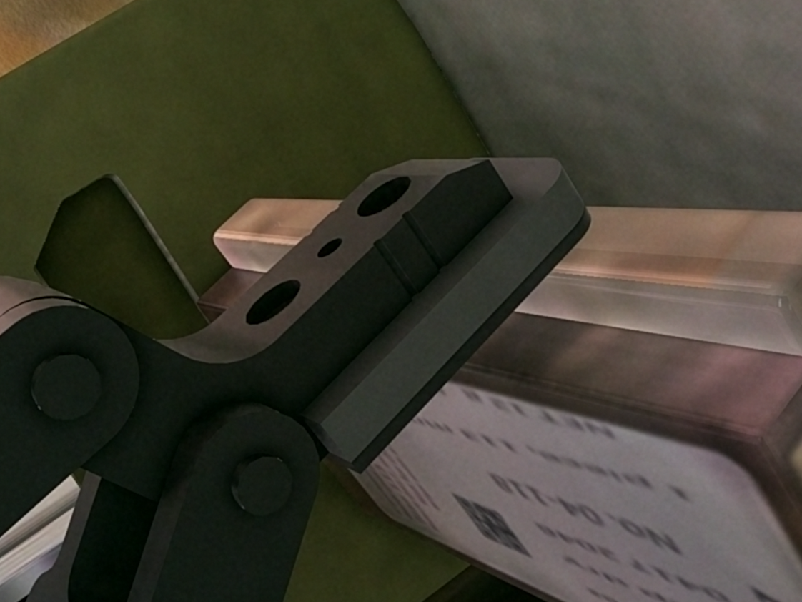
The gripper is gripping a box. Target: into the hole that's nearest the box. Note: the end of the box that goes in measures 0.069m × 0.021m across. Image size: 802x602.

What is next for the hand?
Tilt the box's rear end 16° to the left, pivoting on its leading end. Roll it 8° clockwise, as seen from its rear end. Move the box 27.2 mm to the left and 2.2 mm toward the top of the picture. Then slide it straight in.

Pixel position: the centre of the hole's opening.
(167, 360)

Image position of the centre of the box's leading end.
(321, 373)

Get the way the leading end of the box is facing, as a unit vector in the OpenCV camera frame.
[-0.51, -0.06, 0.86]

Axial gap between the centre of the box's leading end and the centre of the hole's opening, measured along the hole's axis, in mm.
Hard to tell from nearly end-on: about 0 to 16 mm. A look from the side would help.

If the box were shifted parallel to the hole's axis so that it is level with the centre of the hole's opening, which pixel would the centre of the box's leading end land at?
(310, 366)

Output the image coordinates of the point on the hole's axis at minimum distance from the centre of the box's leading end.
(173, 366)

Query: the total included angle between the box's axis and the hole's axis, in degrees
16°
